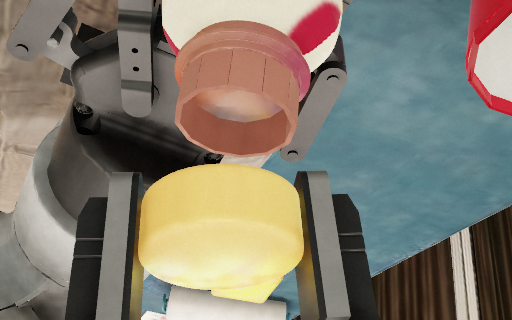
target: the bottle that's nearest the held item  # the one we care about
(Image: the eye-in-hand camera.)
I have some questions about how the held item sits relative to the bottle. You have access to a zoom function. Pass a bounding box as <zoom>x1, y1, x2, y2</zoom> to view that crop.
<zoom>80, 30, 370, 320</zoom>
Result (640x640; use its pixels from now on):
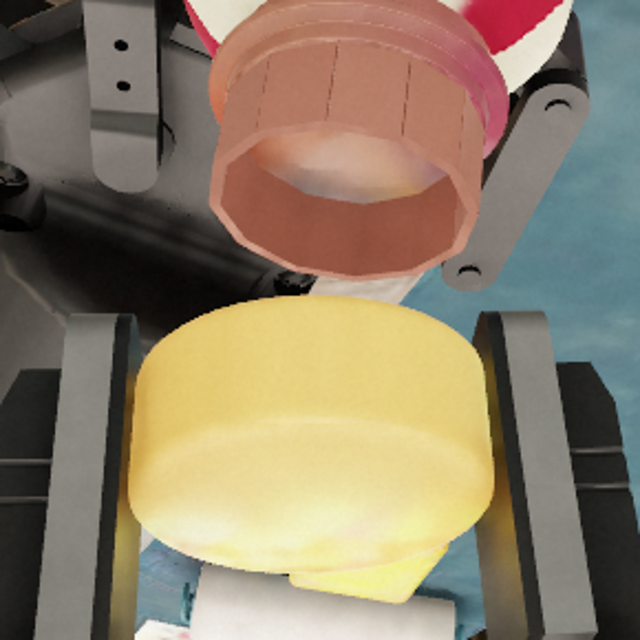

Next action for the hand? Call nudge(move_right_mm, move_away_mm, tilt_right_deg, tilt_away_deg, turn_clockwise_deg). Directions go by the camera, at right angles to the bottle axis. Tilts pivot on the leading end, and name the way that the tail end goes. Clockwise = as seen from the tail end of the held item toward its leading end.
nudge(0.2, 0.4, -9, 2, 0)
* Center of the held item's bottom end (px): (314, 375)
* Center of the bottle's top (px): (341, 210)
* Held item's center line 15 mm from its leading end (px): (317, 499)
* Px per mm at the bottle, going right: 8.2
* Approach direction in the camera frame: [0.11, -0.84, 0.53]
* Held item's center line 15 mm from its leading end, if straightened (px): (294, 499)
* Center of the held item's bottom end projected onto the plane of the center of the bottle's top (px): (340, 208)
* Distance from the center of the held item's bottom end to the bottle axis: 0.4 mm
